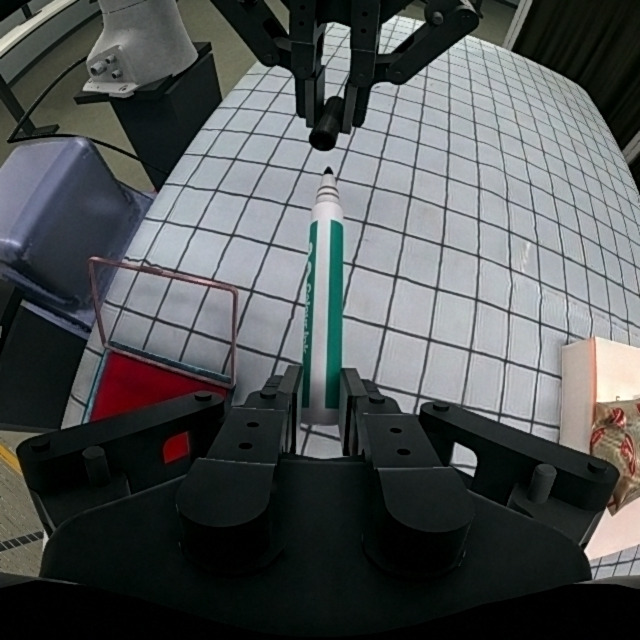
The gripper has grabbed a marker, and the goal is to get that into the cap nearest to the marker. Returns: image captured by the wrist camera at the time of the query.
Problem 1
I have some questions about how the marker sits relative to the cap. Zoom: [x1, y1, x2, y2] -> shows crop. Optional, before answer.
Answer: [260, 100, 370, 210]
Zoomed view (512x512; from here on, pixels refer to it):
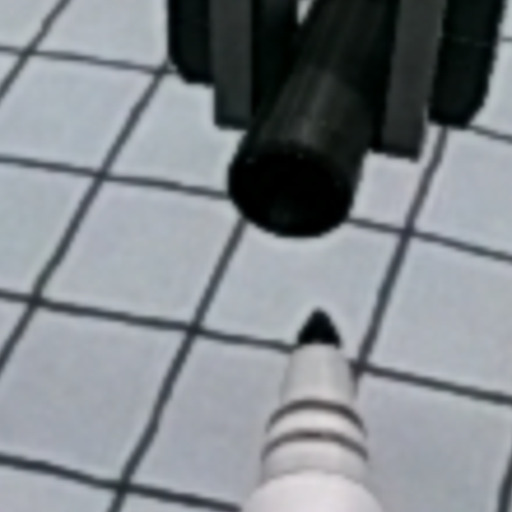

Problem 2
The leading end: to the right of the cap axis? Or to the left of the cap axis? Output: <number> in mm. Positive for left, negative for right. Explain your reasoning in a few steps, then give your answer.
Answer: Leading end at (319, 312), cap at (288, 193)
Gap along the axis ≈ 17.4 mm
Pushed straight in, it lands at (349, 223)
Its miss has a component of 67.3 px right
Scale that way ≈ 8.09 px/mm
Offset = 67.3 / 8.09 = 8.3 mm
Answer: -8.3

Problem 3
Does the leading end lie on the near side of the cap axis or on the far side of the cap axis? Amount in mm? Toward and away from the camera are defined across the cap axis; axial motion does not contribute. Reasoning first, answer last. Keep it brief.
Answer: Leading end at (319, 312), cap at (288, 193)
Gap along the axis ≈ 17.4 mm
Pushed straight in, it lands at (349, 223)
Its miss has a component of 9.6 px to the far side
Scale that way ≈ 5.88 px/mm
Offset = 9.6 / 5.88 = 1.6 mm
Answer: Far side, 1.6 mm

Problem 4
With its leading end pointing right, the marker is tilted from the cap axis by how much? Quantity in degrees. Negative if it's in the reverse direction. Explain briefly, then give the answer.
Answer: Leading end at (319, 312)
20 mm back along its center line: (315, 442)
If it were straight, that would be at (281, 431)
The difference has a component of 35.8 px right
At about 9.08 px/mm, that's 35.8 / 9.08 = 3.9 mm
Its back end leans asin(3.9 / 20) = 11° that way, so its leading end points left
Answer: -11
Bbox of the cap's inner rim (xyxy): [237, 153, 339, 232]
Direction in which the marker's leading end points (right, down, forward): [0.04, -0.96, 0.29]
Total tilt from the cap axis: 11 degrees
